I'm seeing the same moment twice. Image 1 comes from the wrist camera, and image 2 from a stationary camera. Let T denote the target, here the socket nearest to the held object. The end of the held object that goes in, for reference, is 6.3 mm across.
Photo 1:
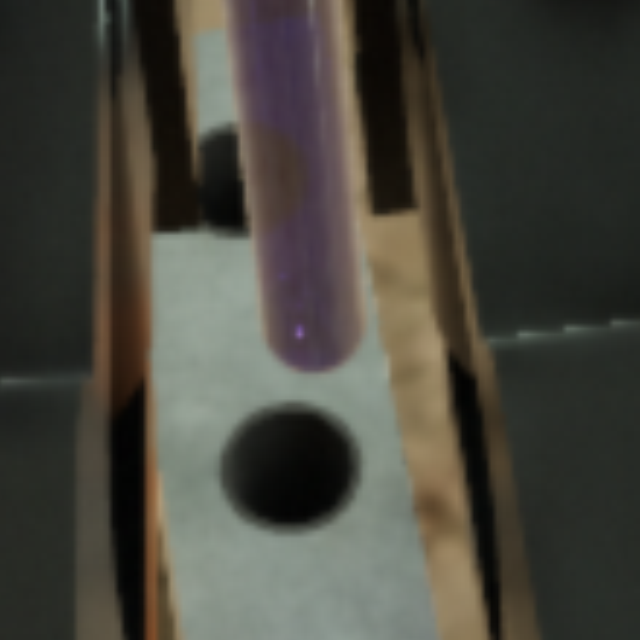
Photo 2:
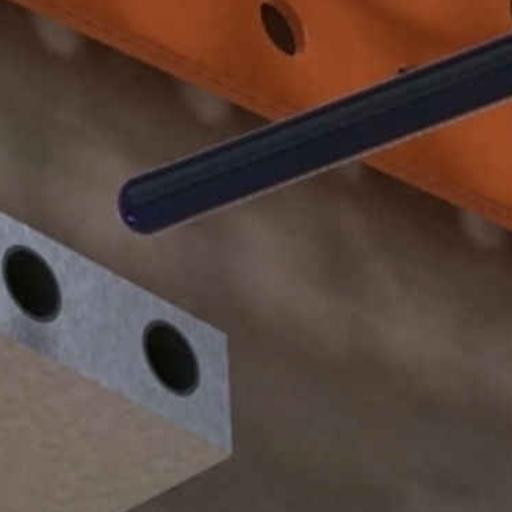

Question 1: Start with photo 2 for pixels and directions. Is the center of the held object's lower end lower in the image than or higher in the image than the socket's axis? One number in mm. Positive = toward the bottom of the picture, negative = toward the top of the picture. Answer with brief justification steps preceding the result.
Leading end at (121, 214), socket at (31, 283)
Gap along the axis ≈ 13.1 mm
Pushed straight in, it lands at (31, 265)
Its miss has a component of 16.0 px toward the top of the picture
Scale that way ≈ 9.68 px/mm
Offset = 16.0 / 9.68 = 1.7 mm
Answer: -1.7

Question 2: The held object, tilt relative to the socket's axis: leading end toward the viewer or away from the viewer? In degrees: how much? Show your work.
If it were straight, the held object would be seen about 56° from end-on
It's seen about 62° from end-on
Its rear end leans 62 - 56 = 6° away from the viewer, so its leading end points toward the viewer
Answer: 6° toward

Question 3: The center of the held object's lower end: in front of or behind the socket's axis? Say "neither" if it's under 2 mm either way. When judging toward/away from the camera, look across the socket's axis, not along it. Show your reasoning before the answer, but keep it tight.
Photo 2: leading end at (121, 214), socket at (31, 283)
Photo 1: leading end at (315, 338), socket at (290, 467)
Let g be the gap along the axis, d the offset away from photo 2's camera, and s the offset downward in photo 2
s ≈ -1.7 mm
In photo 2 it looks 11.5 mm out along the axis: 0.81 g + 0.58 d = 11.5
In photo 1 it looks 7.0 mm out along the axis: 0.52 g - 0.59 d - 0.62 s = 7.0
Solving: g = 13.1 mm, d = 1.5 mm
Answer: neither

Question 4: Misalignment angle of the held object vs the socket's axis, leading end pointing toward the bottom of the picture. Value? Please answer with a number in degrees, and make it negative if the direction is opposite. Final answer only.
-8
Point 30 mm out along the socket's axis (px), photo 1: (262, 174)
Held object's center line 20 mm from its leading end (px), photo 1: (300, 191)
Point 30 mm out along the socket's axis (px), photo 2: (244, 164)
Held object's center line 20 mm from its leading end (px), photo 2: (286, 151)
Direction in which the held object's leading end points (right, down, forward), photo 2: [-0.83, 0.32, 0.47]
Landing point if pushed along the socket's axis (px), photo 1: (326, 460)
